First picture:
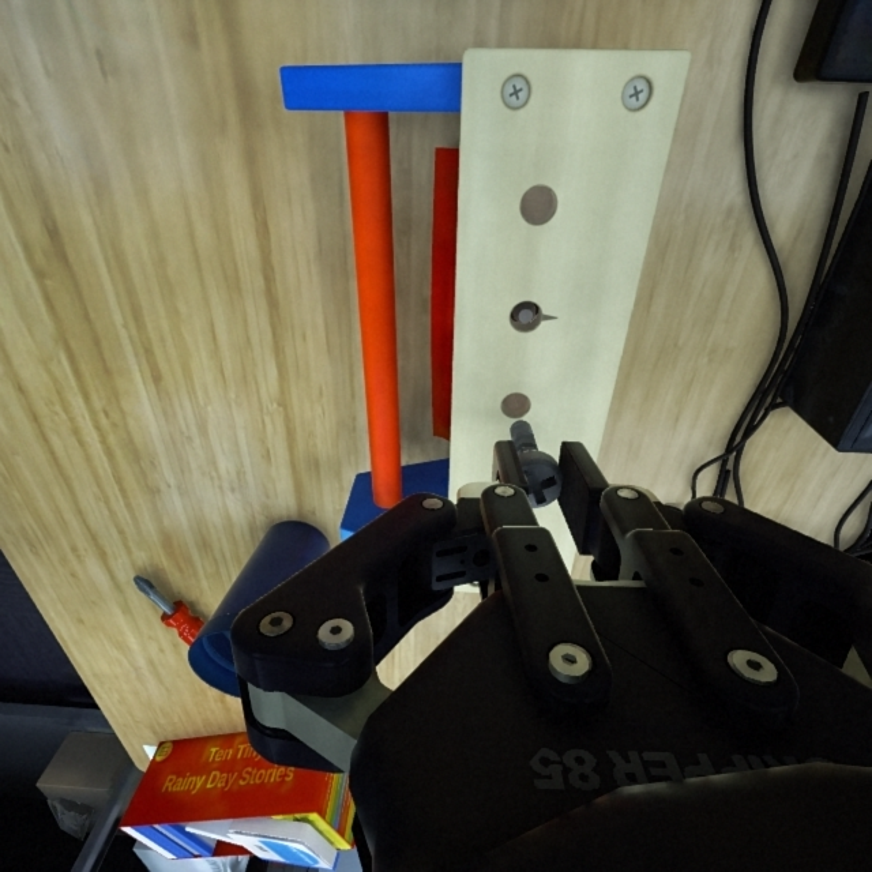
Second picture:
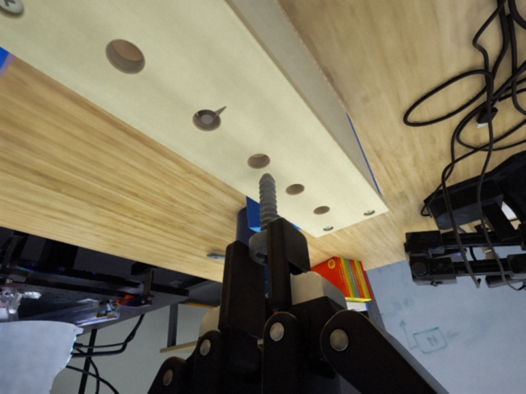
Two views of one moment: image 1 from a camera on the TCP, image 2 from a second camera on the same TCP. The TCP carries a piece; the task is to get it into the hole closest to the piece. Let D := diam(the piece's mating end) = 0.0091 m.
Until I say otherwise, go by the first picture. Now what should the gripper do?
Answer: Tilt the piece's tail end 7.4 deg to the far side, pivoting on its leading end. Move the piece 0.45 cm to the near side. Then push it straight in.
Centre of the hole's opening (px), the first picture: (515,405)
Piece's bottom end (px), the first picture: (519,425)
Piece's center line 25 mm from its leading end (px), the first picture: (526,452)
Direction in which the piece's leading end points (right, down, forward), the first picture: [0.05, -0.43, 0.90]
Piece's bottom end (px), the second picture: (266,176)
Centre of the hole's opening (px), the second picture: (258,161)
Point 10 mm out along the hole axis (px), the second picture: (260,175)
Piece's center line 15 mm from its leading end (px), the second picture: (267,197)
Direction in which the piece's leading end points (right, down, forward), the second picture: [-0.03, -0.77, 0.64]
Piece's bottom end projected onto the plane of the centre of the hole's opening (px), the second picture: (265,164)
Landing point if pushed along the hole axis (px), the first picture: (517,414)
